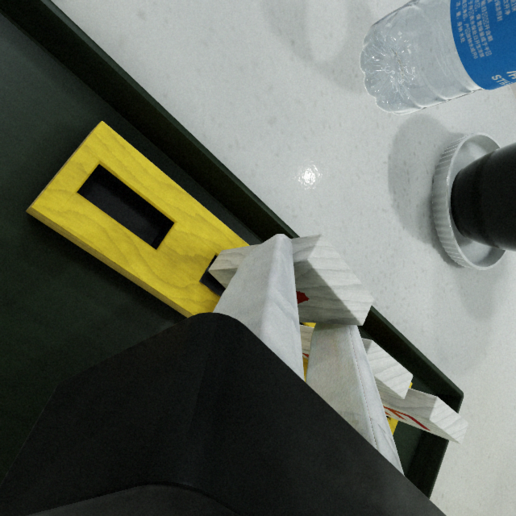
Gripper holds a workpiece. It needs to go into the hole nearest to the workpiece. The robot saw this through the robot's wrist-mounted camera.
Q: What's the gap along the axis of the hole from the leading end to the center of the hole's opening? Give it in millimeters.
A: 5.4 mm
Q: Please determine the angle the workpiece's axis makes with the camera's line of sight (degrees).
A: 37°
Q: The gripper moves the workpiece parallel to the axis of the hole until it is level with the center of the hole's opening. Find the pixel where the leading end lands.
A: [233, 285]
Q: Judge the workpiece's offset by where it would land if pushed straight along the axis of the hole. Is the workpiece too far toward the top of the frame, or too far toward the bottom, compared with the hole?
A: Too far toward the top
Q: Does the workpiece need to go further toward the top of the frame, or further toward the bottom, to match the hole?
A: Further toward the bottom
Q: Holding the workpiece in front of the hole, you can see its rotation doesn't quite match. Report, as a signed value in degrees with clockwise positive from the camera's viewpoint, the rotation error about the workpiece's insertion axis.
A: +7 degrees
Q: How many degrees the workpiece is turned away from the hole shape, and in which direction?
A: 7° clockwise
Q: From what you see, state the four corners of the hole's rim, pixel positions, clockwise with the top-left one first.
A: [216, 253], [271, 297], [257, 324], [198, 281]
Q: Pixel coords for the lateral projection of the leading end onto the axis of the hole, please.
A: [244, 290]
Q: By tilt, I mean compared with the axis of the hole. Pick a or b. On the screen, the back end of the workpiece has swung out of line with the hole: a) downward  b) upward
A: b
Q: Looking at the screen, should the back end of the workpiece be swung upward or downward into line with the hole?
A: downward
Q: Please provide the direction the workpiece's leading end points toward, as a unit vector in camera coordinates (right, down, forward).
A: [-0.64, 0.08, 0.77]
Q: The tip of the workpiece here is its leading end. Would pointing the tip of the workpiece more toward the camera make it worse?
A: Yes
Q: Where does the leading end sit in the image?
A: [240, 285]
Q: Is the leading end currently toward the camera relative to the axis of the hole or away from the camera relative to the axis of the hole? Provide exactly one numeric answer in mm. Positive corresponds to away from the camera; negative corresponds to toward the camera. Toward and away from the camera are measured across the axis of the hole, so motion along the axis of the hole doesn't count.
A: -2.3
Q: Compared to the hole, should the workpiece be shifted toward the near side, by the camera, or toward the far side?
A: Toward the far side, 2.3 mm.
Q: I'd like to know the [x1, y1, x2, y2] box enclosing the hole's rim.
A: [198, 253, 271, 324]
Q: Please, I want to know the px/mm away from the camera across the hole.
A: 1.9
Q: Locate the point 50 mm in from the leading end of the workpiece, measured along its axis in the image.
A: [330, 281]
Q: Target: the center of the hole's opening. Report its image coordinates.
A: [237, 289]
